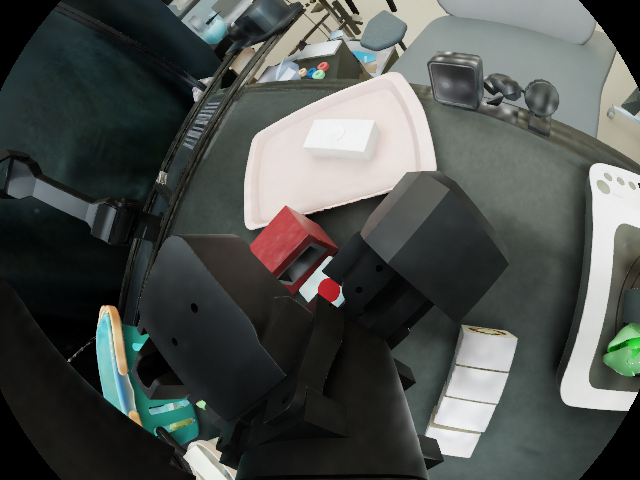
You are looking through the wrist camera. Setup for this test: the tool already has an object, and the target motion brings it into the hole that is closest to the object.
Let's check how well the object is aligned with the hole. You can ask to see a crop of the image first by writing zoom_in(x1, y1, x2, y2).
zoom_in(240, 190, 370, 320)
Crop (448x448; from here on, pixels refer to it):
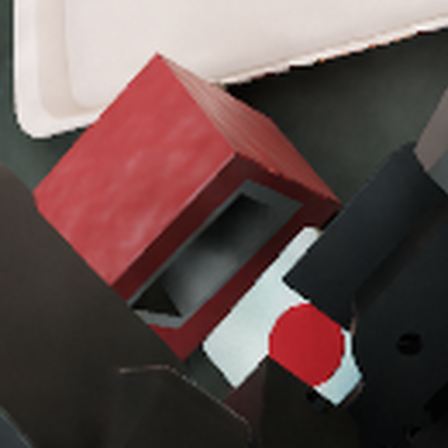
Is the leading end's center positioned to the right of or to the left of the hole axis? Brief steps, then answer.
Leading end at (274, 290), hole at (209, 260)
Gap along the axis ≈ 16.8 mm
Pushed straight in, it lands at (237, 239)
Its miss has a component of 34.6 px right
Scale that way ≈ 4.11 px/mm
Offset = 34.6 / 4.11 = 8.4 mm
Final answer: Right
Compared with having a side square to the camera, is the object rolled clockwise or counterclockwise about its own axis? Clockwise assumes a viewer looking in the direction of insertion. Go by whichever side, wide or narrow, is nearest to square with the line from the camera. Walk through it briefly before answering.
Across its leading end, its midline runs from (224, 347) to (327, 230)
Square to the camera, that would run from (214, 344) to (334, 236)
So it's rolled about 16° counterclockwise
Final answer: Counterclockwise
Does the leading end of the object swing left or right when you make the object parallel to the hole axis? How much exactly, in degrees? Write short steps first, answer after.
Leading end at (274, 290)
20 mm back along its center line: (330, 350)
If it were straight, that would be at (323, 355)
The difference has a component of 8.2 px right
At about 4.45 px/mm, that's 8.2 / 4.45 = 1.8 mm
Its rear end leans asin(1.8 / 20) = 5° that way, so its leading end points left
Final answer: 5° right
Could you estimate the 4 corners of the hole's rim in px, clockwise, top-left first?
(239, 193), (288, 213), (184, 318), (127, 308)
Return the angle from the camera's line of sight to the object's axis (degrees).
67
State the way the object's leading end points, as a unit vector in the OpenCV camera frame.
[-0.62, -0.62, 0.48]
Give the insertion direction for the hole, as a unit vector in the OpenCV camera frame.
[-0.54, -0.67, 0.50]
